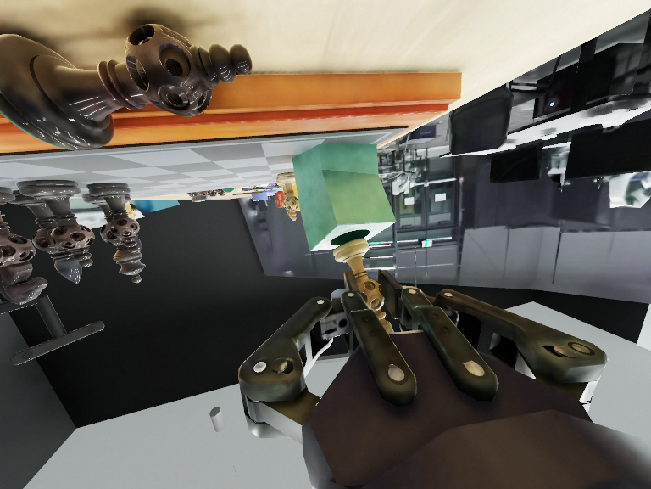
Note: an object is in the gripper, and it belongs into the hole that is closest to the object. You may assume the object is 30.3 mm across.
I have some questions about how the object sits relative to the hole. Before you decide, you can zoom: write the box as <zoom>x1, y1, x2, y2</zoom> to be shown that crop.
<zoom>280, 190, 410, 320</zoom>
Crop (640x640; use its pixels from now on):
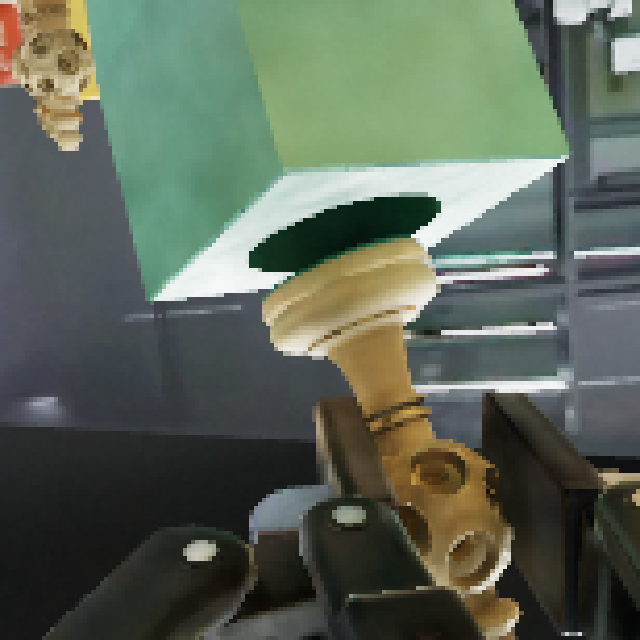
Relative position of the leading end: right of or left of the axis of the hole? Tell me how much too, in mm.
2.4 mm left
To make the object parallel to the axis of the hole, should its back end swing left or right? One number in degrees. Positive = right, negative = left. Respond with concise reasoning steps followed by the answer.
Leading end at (340, 270)
50 mm back along its center line: (449, 557)
If it were straight, that would be at (427, 564)
The difference has a component of 23.5 px right
At about 6.31 px/mm, that's 23.5 / 6.31 = 3.7 mm
Its back end leans asin(3.7 / 50) = 4° that way, so its leading end points left
So: -4
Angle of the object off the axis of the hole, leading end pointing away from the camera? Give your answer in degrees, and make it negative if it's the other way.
-1
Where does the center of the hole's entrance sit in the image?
(344, 236)
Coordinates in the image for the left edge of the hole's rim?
(247, 265)
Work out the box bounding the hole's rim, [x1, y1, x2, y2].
[247, 193, 441, 272]
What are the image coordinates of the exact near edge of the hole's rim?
(336, 206)
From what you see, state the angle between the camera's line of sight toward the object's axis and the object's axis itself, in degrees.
77
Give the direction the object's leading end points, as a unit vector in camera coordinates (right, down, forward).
[-0.32, -0.91, 0.26]
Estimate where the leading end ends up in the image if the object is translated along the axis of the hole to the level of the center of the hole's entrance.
(333, 247)
